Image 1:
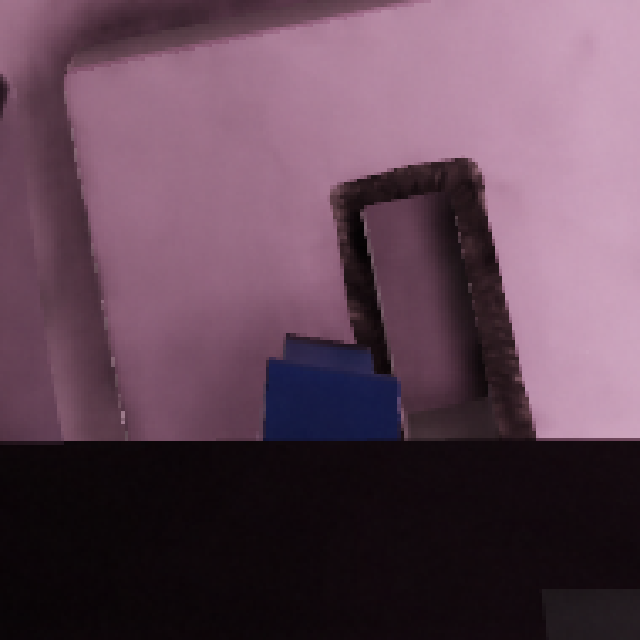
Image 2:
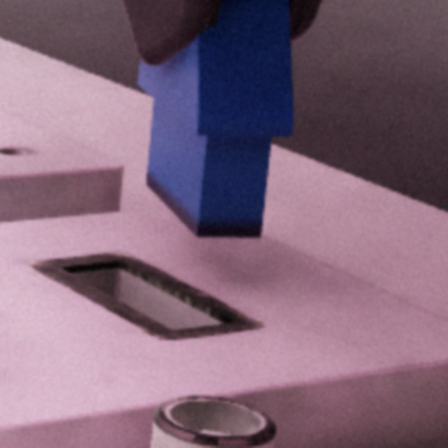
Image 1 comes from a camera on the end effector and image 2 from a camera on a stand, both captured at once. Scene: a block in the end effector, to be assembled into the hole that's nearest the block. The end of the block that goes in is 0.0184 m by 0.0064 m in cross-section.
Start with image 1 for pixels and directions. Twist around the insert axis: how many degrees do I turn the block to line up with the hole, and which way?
19°, counterclockwise

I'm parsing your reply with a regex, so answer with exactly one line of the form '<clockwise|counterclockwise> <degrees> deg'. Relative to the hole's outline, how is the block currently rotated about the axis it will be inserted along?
clockwise 19 deg

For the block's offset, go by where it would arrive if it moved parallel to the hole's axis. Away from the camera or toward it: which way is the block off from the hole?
away

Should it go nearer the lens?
Yes

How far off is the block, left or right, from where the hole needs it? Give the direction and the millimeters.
9.9 mm left

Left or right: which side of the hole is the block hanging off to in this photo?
left

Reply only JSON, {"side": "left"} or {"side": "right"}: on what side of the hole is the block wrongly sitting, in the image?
{"side": "left"}
